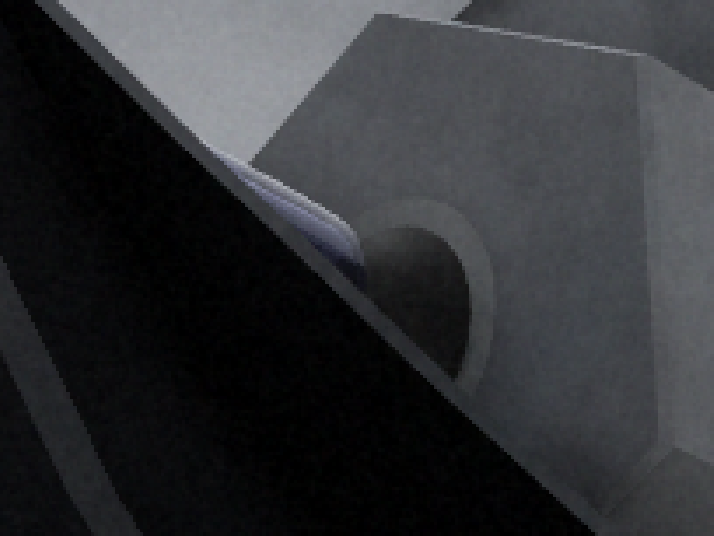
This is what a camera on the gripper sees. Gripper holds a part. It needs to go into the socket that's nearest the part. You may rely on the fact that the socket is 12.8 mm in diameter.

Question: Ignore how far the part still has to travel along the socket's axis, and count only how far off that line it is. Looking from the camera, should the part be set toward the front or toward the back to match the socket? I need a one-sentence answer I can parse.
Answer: It should be set toward the front.

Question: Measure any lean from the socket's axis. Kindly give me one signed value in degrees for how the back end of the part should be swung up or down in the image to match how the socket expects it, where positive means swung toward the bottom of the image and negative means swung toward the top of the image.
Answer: +2°

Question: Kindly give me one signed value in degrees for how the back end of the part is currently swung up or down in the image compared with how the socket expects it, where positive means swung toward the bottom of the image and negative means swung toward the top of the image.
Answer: -2°

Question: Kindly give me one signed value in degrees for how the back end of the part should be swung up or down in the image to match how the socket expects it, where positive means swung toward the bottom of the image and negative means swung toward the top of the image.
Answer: +2°
